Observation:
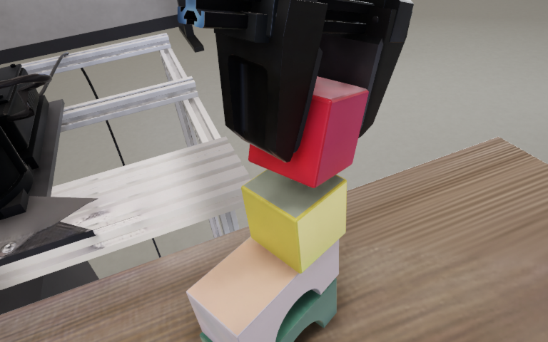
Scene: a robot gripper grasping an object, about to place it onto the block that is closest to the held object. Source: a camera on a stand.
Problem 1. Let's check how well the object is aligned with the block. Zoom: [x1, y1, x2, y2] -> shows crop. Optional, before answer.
[190, 70, 410, 290]
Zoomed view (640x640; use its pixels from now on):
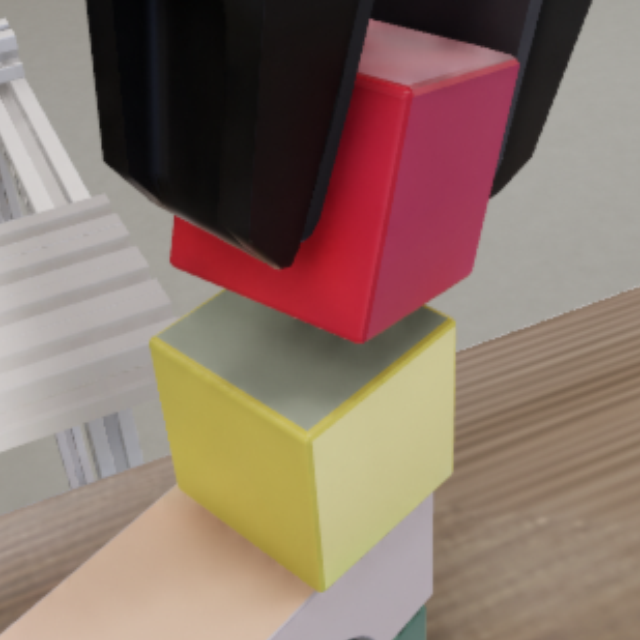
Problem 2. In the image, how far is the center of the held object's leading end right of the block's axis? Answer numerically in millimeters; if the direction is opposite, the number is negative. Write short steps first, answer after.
Leading end at [324, 272], block at [300, 327]
Gap along the axis ≈ 6.8 mm
Pushed straight on, it lands at [327, 313]
Its miss has a component of 28.6 px right
Scale that way ≈ 7.54 px/mm
Offset = 28.6 / 7.54 = 3.8 mm
Answer: 3.8
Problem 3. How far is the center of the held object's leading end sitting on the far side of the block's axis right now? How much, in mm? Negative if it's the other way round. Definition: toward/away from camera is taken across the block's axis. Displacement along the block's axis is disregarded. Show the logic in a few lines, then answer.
Leading end at [324, 272], block at [300, 327]
Gap along the axis ≈ 6.8 mm
Pushed straight on, it lands at [327, 313]
Its miss has a component of 12.1 px away from the camera
Scale that way ≈ 4.75 px/mm
Offset = 12.1 / 4.75 = 2.5 mm
Answer: 2.5
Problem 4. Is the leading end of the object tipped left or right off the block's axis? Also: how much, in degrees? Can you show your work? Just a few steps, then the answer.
Leading end at [324, 272]
20 mm back along its center line: [349, 123]
If it were straight, that would be at [315, 137]
The difference has a component of 36.2 px right
At about 8.34 px/mm, that's 36.2 / 8.34 = 4.3 mm
Its upper end leans asin(4.3 / 20) = 12° that way, so its leading end points left
Answer: 12 deg left
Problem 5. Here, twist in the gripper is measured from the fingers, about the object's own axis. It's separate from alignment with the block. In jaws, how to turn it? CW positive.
+9°
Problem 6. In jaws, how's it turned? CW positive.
-9°
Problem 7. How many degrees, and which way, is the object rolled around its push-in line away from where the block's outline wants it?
10° counterclockwise.
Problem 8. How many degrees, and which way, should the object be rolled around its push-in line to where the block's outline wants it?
10° clockwise.
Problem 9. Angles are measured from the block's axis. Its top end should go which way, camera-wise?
Toward the camera.
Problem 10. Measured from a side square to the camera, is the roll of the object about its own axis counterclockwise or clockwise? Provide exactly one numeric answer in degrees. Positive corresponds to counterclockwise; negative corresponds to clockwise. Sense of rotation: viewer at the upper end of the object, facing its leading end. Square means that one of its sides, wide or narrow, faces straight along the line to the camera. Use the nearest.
-28
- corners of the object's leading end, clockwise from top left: [165, 267], [297, 212], [473, 276], [360, 349]
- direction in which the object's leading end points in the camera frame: [-0.12, 0.90, 0.42]
